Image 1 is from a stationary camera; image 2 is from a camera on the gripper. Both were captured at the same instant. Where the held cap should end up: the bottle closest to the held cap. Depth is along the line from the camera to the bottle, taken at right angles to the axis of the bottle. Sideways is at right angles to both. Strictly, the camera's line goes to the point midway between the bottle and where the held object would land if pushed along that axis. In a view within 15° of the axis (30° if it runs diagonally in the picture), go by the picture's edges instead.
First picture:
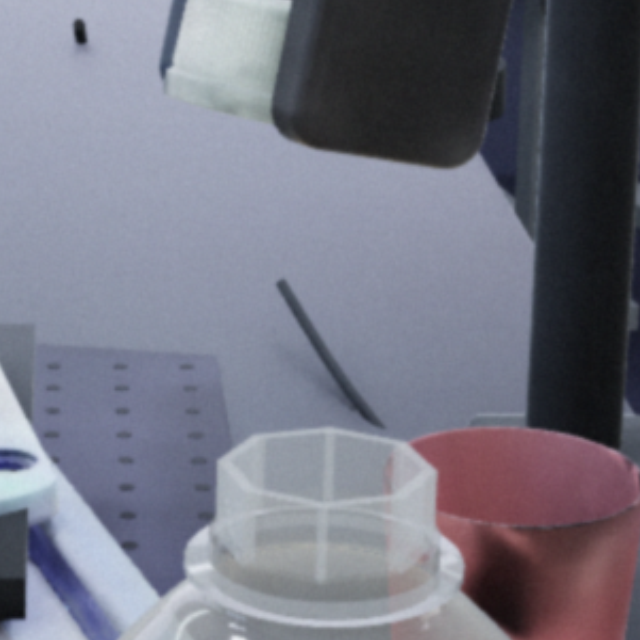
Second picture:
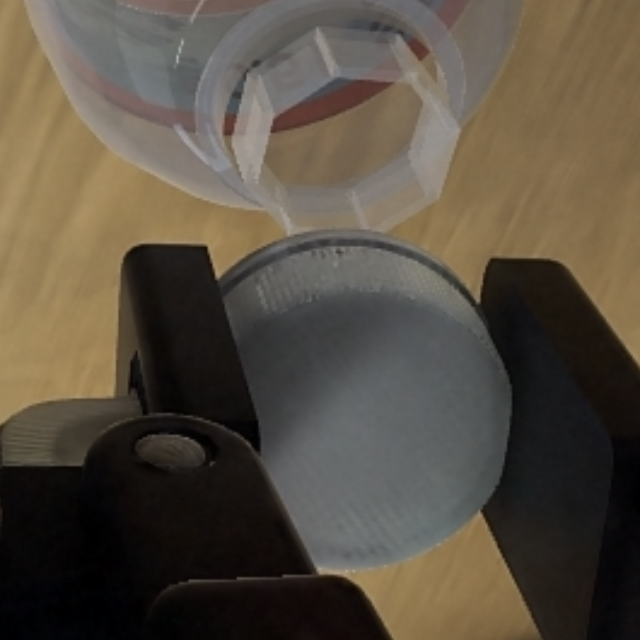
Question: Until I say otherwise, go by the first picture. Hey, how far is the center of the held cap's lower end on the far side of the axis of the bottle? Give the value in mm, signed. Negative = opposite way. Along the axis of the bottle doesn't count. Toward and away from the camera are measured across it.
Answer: 9
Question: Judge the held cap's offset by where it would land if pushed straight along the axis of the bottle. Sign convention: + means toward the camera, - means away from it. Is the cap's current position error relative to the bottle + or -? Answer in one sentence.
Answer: The error is -.
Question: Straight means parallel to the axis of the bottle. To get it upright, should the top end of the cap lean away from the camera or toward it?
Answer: toward
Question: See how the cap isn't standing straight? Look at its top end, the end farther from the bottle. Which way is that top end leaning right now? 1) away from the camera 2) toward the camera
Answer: 1
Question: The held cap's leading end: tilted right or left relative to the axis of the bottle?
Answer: left
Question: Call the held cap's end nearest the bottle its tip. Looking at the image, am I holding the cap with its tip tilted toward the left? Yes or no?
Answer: Yes
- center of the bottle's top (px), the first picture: (326, 465)
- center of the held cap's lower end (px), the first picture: (293, 119)
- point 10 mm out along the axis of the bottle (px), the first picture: (329, 378)
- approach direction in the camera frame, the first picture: [-0.01, 0.97, 0.26]
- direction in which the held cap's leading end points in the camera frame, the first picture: [-0.20, 0.98, 0.09]
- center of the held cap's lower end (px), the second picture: (332, 373)
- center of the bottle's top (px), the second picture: (352, 157)
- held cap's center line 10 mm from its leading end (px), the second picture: (351, 424)
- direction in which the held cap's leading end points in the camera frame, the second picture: [0.02, -0.34, 0.94]
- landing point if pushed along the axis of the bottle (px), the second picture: (260, 160)
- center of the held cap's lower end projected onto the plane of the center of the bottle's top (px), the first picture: (284, 435)
